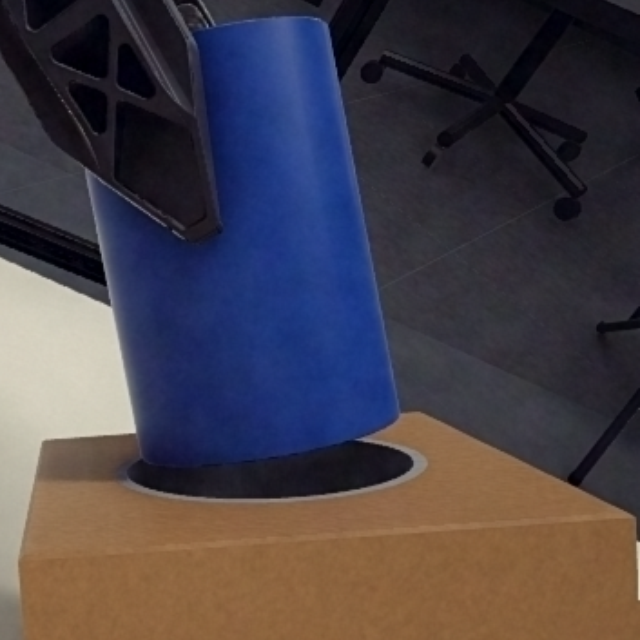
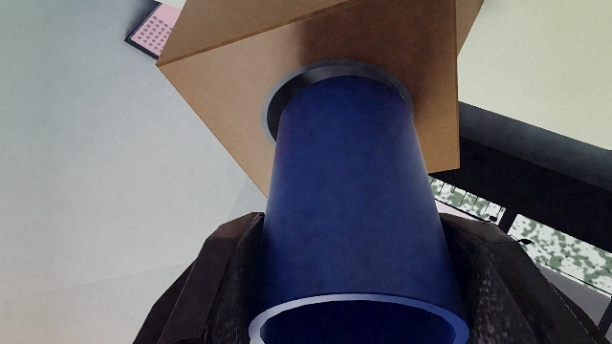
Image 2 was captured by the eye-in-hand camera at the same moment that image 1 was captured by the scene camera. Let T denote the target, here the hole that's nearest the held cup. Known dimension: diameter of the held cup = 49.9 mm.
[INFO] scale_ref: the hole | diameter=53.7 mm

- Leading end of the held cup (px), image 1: (267, 434)
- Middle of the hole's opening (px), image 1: (266, 464)
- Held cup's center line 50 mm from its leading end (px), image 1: (219, 181)
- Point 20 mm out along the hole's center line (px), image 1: (259, 361)
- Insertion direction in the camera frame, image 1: [0.08, 0.99, 0.08]
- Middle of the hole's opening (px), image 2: (336, 124)
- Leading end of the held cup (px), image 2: (344, 133)
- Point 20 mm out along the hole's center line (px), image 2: (336, 164)
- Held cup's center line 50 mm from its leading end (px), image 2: (350, 249)
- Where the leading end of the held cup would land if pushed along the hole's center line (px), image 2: (344, 124)
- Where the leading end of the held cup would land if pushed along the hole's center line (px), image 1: (269, 460)
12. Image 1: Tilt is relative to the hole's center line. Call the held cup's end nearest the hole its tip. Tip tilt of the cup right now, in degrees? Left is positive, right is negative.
-6.9°
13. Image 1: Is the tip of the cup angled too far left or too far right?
Too far right
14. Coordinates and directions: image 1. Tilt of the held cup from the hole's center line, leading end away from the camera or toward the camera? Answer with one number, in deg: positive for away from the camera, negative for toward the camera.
-1.0
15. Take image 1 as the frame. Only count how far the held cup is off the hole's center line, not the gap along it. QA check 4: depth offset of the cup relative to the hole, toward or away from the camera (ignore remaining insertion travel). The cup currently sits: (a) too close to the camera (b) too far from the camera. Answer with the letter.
b
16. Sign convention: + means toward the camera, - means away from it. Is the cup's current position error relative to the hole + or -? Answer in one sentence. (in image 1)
The error is -.
